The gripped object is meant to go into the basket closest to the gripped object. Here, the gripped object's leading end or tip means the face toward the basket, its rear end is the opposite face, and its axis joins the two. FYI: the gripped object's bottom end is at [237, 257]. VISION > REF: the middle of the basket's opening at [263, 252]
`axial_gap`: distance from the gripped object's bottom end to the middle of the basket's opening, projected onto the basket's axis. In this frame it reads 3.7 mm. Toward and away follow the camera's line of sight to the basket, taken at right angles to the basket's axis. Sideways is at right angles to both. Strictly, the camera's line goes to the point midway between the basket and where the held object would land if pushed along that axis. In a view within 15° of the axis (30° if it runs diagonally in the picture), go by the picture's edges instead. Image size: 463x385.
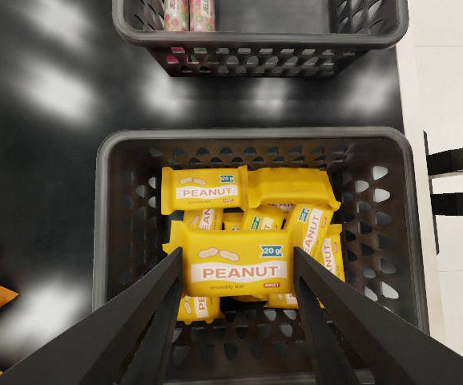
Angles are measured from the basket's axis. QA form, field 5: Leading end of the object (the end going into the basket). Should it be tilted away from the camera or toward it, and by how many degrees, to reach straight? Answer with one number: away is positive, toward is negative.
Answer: 6°
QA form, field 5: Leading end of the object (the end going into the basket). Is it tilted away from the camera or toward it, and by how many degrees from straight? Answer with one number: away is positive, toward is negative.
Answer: -6°
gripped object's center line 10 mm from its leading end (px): [239, 264]
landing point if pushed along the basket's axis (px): [237, 255]
